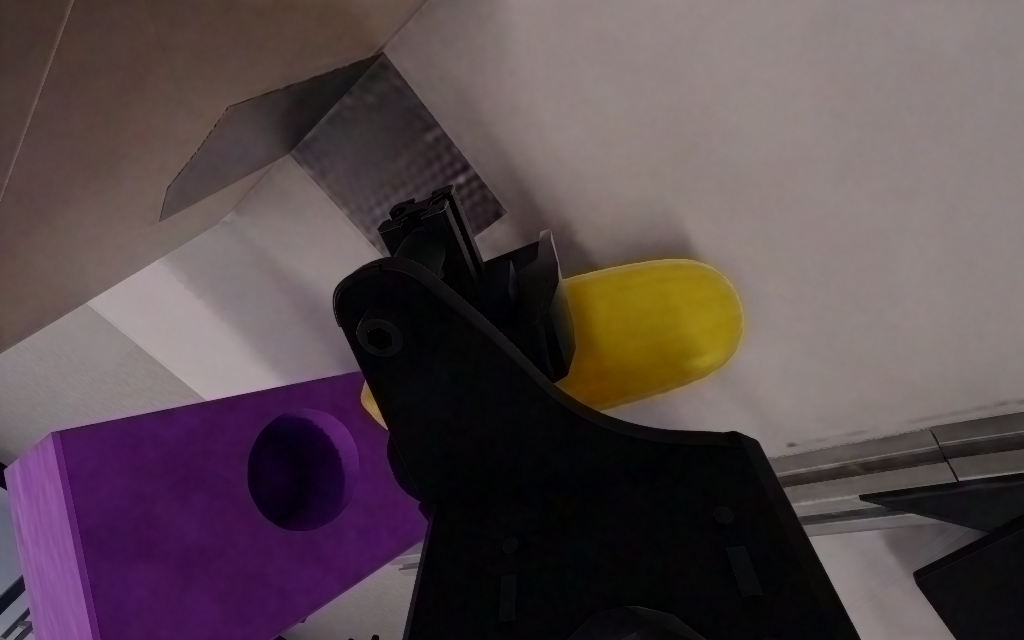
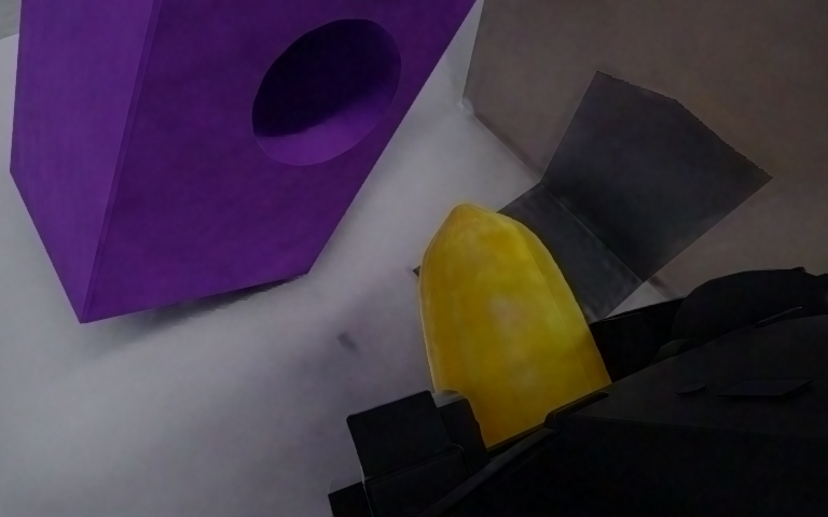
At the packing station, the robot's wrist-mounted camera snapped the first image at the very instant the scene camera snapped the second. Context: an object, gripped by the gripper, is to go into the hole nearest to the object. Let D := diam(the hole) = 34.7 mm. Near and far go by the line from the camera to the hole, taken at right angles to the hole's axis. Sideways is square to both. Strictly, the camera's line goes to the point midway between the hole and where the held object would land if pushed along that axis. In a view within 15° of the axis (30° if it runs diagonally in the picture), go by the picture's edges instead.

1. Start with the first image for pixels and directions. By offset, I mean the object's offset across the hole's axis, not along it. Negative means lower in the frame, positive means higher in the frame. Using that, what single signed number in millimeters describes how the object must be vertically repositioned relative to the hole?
-12.3 mm
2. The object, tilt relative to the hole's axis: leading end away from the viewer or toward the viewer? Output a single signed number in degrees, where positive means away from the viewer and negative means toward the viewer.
-24
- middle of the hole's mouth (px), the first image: x=308, y=466
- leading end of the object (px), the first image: x=362, y=400
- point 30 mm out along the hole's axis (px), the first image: x=372, y=447
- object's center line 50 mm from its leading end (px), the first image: x=547, y=352
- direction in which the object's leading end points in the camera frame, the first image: [-0.95, 0.26, 0.16]
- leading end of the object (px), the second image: x=460, y=204
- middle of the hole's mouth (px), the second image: x=332, y=100
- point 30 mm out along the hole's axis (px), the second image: x=420, y=203
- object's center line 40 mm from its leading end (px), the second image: x=523, y=400
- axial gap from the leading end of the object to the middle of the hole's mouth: 31.3 mm
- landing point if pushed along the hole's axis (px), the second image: x=373, y=107
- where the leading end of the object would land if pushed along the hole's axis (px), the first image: x=298, y=426
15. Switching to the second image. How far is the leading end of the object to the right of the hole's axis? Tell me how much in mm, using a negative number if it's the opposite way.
5.6
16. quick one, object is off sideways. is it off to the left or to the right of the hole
to the right
